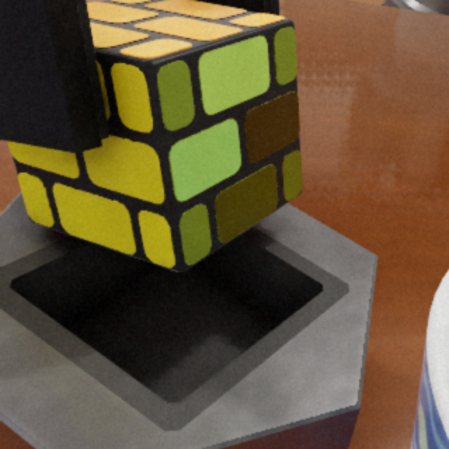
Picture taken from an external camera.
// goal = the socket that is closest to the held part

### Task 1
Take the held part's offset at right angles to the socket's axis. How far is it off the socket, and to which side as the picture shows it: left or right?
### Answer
1.5 mm to the left
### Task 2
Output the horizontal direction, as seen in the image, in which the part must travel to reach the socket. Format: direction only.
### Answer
right
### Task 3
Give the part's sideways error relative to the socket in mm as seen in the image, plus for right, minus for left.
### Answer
-1.5 mm
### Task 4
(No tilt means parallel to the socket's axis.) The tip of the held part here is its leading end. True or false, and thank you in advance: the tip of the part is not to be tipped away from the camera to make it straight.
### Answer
False
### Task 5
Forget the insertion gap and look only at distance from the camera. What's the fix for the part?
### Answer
Move it toward the camera.
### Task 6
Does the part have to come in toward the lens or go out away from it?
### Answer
in
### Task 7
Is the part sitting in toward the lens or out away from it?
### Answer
out
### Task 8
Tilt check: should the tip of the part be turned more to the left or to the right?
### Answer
left
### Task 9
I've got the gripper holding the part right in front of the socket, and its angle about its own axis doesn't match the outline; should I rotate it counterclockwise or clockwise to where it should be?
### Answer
Rotate it 5° clockwise.
